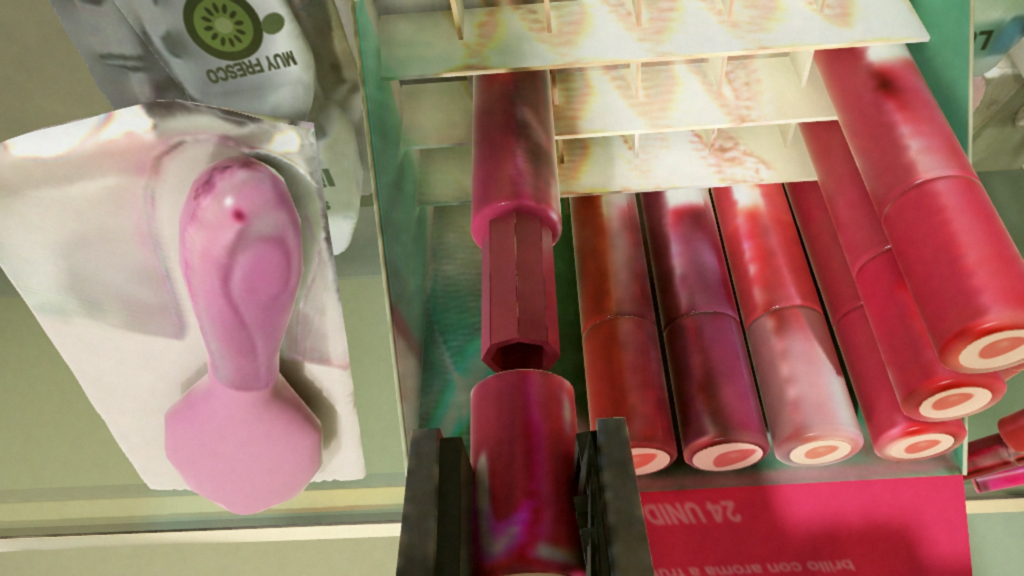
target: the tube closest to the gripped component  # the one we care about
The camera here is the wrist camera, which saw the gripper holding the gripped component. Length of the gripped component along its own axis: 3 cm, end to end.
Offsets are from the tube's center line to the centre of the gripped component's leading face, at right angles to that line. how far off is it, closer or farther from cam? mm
farther, 3.4 mm
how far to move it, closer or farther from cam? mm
closer, 3.4 mm
